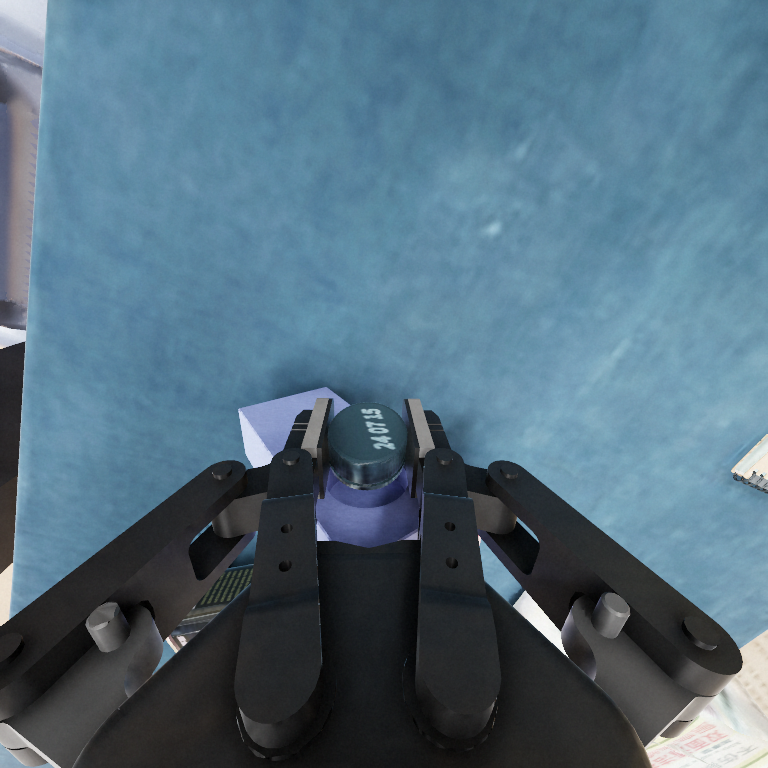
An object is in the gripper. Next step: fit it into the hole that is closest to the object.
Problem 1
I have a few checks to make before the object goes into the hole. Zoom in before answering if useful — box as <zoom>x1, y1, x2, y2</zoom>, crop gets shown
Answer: <zoom>270, 380, 440, 550</zoom>
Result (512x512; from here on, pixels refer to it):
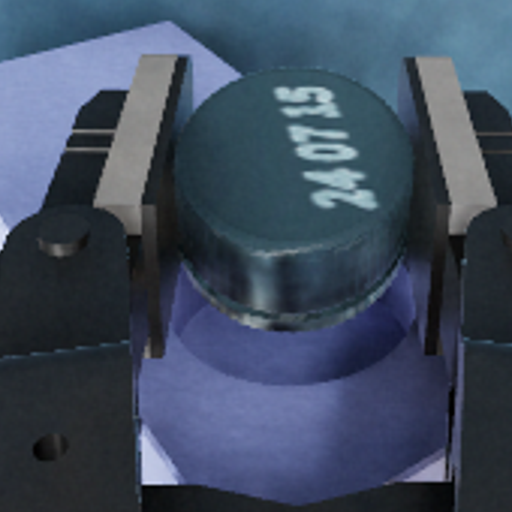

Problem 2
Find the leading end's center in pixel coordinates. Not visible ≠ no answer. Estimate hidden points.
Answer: x=293, y=228

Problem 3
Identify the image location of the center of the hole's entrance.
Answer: x=293, y=295

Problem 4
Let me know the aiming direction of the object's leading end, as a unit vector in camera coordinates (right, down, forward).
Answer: [-0.06, 0.70, 0.71]

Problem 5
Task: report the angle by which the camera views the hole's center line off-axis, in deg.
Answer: 50.3°

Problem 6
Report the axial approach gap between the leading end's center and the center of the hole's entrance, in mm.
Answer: 10.1 mm

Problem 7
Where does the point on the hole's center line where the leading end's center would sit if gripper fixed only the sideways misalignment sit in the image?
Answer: x=294, y=235

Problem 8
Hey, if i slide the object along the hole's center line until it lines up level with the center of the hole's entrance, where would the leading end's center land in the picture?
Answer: x=292, y=287

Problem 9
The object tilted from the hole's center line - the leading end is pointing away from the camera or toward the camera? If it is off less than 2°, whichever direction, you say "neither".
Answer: away

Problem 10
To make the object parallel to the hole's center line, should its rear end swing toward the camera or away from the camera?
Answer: away
